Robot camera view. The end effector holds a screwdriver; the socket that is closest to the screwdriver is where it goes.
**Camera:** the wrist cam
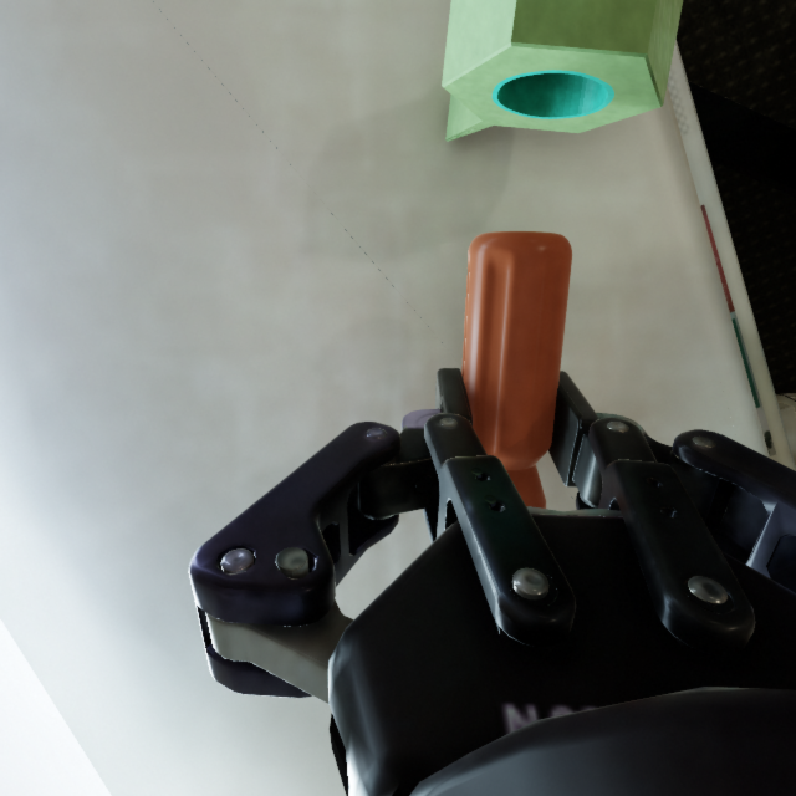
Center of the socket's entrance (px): x=551, y=97
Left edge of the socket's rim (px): x=496, y=96
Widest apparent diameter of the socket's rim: 111 px
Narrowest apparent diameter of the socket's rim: 44 px
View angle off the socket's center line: 69°
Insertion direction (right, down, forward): [0.11, -0.98, -0.19]
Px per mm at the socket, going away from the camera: 1.4
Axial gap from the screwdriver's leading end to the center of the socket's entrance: 4.1 cm
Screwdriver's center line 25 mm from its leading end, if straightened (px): x=507, y=319
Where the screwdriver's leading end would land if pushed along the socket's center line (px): x=542, y=83
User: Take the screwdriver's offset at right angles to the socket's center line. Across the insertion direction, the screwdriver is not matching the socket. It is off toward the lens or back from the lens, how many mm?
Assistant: Toward the lens, 9 mm.
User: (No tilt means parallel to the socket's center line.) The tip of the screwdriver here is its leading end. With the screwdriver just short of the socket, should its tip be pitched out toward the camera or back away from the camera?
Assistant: Back away from the camera
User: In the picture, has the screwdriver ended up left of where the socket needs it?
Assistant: Yes
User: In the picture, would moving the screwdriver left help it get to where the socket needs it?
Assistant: No
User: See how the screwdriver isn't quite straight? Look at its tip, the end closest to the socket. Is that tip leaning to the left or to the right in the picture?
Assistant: Left
